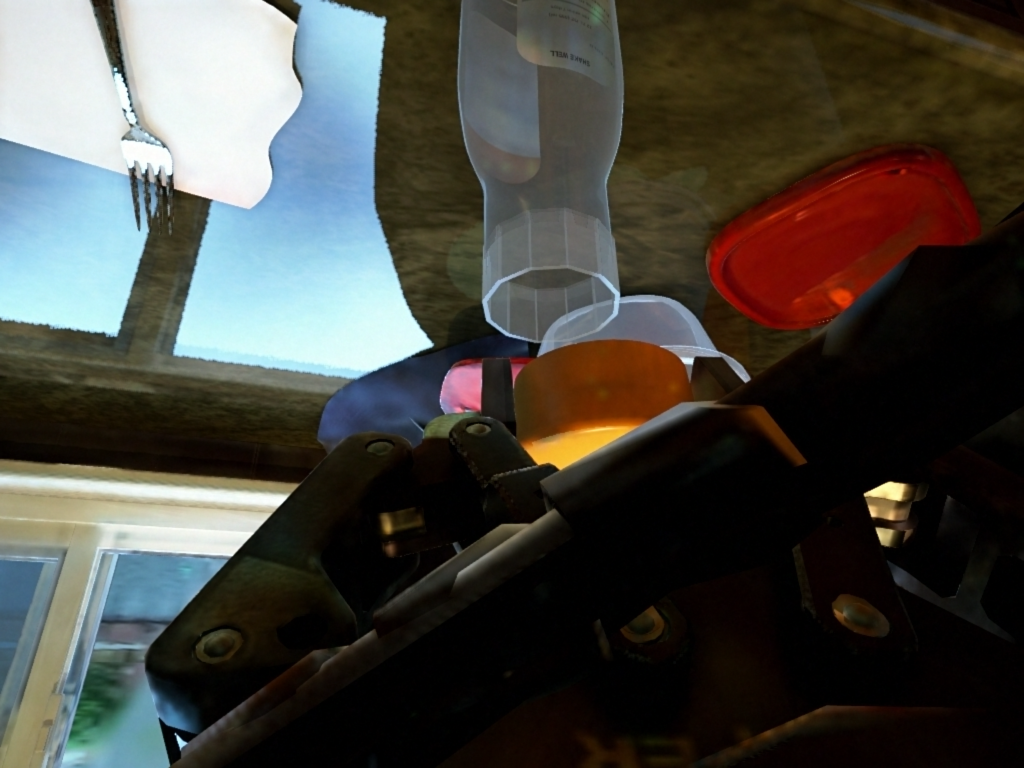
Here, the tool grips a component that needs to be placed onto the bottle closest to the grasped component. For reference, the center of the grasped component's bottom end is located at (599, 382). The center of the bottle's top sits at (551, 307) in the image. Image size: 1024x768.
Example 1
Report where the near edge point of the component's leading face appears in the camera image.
(599, 339)
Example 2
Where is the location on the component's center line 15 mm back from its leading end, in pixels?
(604, 435)
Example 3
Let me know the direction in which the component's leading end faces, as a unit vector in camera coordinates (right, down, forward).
[-0.03, -0.89, 0.45]
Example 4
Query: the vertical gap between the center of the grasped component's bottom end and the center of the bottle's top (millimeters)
30 mm
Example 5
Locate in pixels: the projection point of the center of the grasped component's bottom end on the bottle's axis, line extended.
(555, 396)
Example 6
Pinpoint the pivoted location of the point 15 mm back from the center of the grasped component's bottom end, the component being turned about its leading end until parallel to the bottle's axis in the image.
(603, 435)
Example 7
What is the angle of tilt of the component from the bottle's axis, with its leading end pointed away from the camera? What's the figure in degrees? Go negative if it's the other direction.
0
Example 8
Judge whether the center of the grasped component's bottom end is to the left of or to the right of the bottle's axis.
Right
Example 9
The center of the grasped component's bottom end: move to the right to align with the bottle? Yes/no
No
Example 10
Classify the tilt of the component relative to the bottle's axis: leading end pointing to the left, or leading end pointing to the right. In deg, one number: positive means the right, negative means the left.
-1
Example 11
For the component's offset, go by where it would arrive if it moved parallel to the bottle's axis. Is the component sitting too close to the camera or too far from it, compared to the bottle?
Too close
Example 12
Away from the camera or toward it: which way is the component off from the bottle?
toward
